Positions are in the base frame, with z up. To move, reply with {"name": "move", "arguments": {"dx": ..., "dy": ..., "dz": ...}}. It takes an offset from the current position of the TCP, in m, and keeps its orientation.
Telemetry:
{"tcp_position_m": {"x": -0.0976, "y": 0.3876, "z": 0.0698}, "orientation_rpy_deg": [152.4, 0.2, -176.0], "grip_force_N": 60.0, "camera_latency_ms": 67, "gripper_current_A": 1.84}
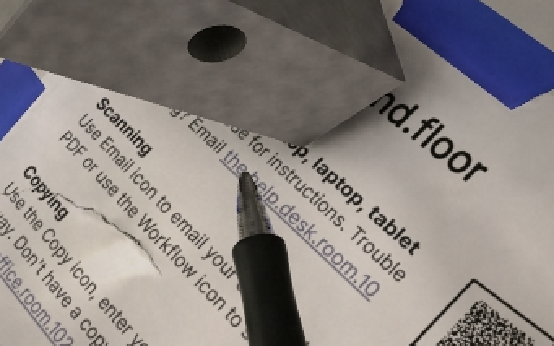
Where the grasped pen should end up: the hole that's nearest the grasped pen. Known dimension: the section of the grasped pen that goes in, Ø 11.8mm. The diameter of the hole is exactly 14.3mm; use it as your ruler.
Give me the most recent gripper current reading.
1.84 A
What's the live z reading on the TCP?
0.0698
